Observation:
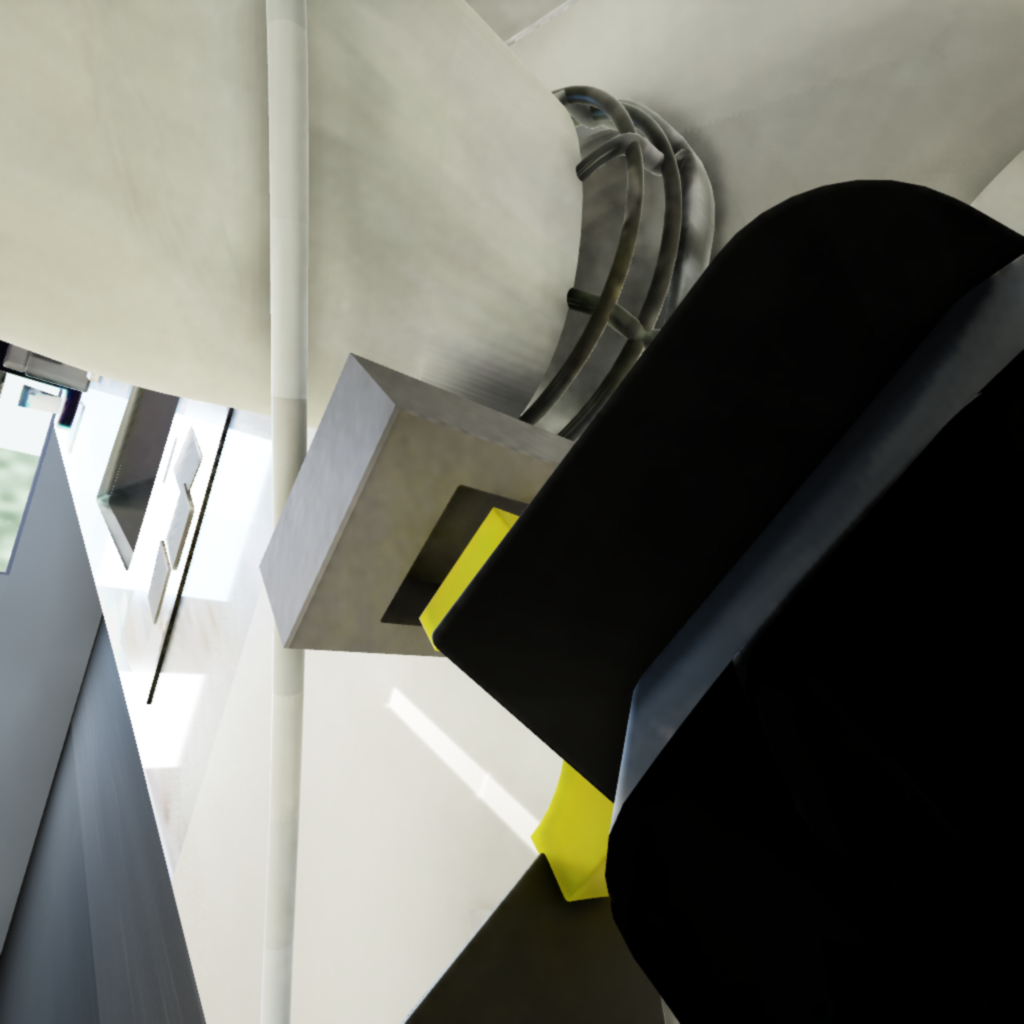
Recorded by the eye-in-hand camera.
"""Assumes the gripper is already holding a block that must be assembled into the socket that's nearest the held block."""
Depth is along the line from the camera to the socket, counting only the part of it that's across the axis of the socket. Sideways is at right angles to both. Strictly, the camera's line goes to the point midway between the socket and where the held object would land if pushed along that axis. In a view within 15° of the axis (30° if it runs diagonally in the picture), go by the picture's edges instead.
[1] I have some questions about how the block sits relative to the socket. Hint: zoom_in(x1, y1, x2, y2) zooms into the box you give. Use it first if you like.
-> zoom_in(320, 310, 800, 790)
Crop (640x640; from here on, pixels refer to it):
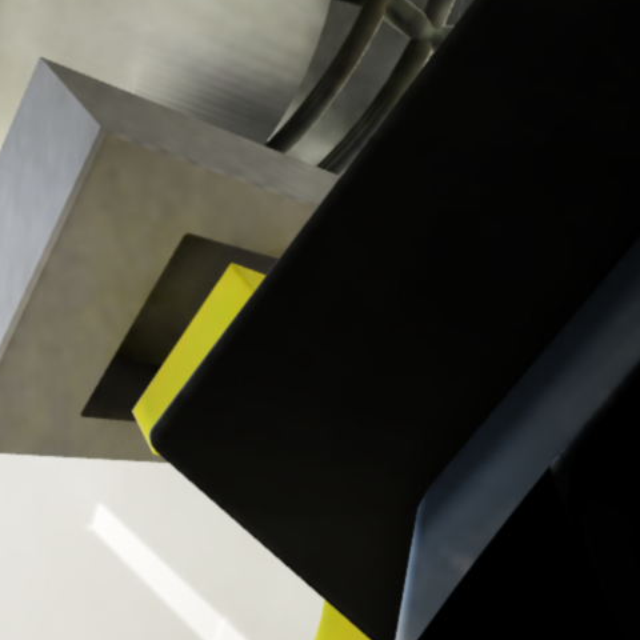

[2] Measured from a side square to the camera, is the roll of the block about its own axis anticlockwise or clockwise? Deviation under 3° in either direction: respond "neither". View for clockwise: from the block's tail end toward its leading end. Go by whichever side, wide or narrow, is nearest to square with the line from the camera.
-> Anticlockwise

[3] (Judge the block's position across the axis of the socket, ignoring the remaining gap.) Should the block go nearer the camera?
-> Yes

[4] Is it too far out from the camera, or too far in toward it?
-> Too far out from the camera, 5.5 mm.

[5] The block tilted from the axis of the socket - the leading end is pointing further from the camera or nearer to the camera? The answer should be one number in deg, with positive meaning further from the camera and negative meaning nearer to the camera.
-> +3.0

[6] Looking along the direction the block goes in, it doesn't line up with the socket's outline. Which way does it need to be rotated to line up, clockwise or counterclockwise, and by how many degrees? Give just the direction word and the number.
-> counterclockwise 3.7

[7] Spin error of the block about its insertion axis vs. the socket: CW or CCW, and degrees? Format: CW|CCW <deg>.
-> CW 3.7

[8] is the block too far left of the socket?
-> no

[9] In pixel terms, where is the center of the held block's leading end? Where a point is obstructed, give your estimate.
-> [254, 358]

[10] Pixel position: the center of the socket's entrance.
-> [225, 344]

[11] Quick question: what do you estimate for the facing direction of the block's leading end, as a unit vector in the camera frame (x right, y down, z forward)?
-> [-0.43, -0.49, 0.75]

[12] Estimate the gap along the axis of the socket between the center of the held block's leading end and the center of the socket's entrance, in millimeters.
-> 1.3 mm

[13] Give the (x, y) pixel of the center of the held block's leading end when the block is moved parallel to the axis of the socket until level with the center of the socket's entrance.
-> [250, 354]
